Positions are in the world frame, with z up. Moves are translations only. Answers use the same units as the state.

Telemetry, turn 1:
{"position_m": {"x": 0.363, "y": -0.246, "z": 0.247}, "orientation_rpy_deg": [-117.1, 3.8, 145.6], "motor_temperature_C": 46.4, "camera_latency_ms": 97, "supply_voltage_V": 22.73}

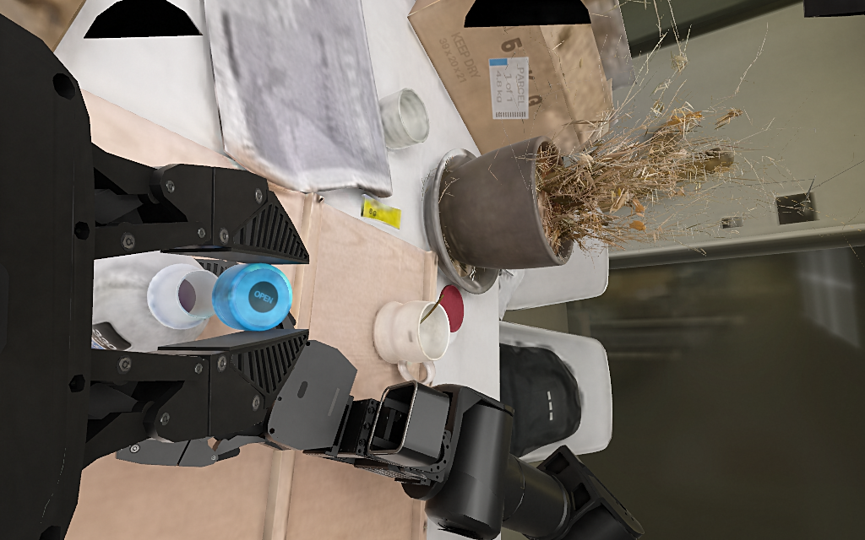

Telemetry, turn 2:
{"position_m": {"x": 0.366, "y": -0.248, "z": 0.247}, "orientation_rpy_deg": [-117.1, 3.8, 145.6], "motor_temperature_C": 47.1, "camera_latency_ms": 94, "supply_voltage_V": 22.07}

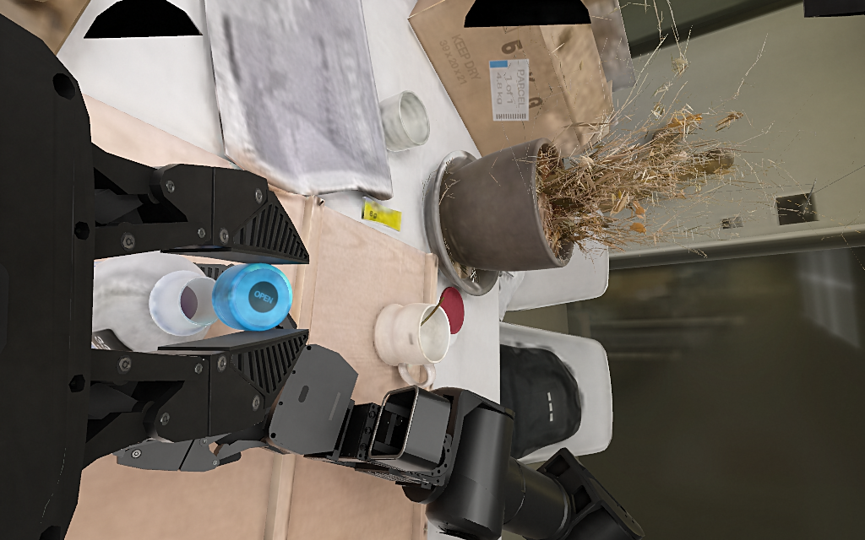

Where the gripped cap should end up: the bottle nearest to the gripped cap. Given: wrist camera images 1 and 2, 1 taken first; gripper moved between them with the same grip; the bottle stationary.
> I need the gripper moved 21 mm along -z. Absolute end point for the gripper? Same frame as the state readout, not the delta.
{"x": 0.366, "y": -0.248, "z": 0.226}
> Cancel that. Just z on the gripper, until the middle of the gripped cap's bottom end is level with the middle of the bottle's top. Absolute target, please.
{"x": 0.366, "y": -0.248, "z": 0.220}
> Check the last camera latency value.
94 ms
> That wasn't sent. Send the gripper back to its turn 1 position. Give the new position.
{"x": 0.363, "y": -0.246, "z": 0.247}
